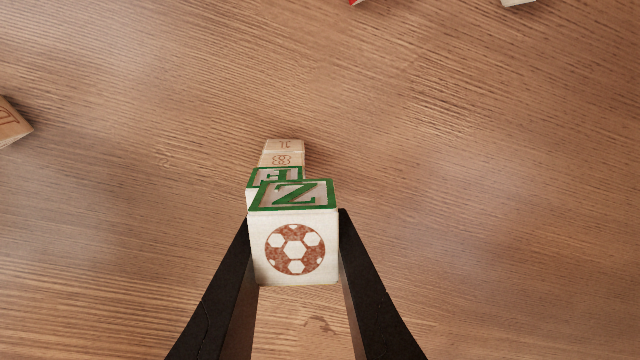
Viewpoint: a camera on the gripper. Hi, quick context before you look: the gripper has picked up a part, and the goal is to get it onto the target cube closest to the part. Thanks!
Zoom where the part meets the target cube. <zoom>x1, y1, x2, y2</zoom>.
<zoom>240, 90, 440, 290</zoom>
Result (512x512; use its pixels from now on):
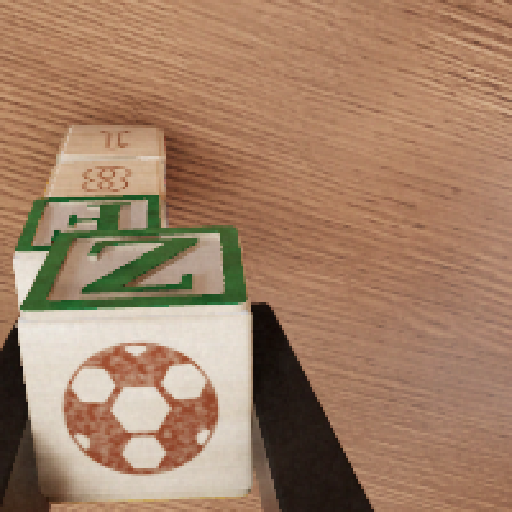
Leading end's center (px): (153, 309)
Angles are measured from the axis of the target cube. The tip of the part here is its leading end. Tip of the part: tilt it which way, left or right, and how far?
4° to the left
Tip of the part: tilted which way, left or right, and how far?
4° to the right
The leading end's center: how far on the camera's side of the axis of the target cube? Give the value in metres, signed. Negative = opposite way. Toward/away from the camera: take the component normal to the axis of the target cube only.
+0.0150
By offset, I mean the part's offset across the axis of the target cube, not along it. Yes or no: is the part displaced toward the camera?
Yes
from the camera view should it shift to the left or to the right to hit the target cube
to the left
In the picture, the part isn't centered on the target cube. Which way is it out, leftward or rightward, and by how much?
Rightward, 10.9 mm
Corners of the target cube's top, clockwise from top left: (10, 253), (164, 246), (168, 372), (27, 380)
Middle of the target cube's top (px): (93, 316)
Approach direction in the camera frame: [-0.08, -0.41, 0.91]
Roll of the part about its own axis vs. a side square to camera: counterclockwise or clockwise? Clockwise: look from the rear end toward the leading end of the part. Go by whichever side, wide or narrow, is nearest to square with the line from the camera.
Counterclockwise
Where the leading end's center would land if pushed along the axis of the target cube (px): (151, 252)
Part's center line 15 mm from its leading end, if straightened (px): (154, 361)
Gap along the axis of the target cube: 0.0220 m
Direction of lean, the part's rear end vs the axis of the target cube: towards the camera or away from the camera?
Towards
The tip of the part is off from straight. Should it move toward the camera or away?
toward
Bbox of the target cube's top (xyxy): [10, 246, 168, 380]
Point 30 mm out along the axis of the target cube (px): (82, 410)
